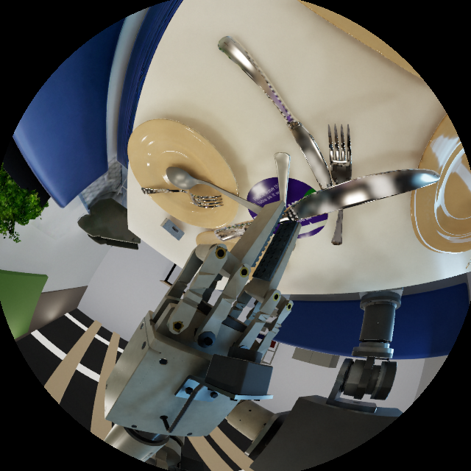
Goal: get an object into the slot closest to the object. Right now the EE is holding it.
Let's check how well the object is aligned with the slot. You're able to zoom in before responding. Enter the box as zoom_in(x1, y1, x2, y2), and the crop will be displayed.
zoom_in(170, 170, 280, 280)
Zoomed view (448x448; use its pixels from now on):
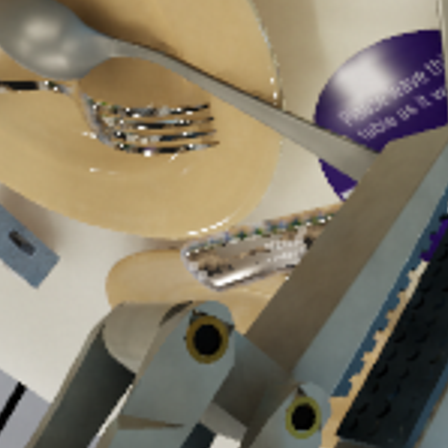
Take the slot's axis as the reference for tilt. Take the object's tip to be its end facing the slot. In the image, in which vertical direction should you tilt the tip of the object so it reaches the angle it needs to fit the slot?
Up
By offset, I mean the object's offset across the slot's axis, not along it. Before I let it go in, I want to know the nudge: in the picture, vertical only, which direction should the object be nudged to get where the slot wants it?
Down
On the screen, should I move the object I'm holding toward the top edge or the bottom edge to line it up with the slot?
bottom
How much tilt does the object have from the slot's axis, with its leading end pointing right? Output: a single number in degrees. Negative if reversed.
-6
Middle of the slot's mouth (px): (21, 243)
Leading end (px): (192, 270)
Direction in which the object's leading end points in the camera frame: [-0.61, 0.16, 0.77]
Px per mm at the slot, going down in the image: 1.6
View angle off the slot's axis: 14 deg
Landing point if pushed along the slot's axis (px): (20, 224)
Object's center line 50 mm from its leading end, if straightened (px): (285, 295)
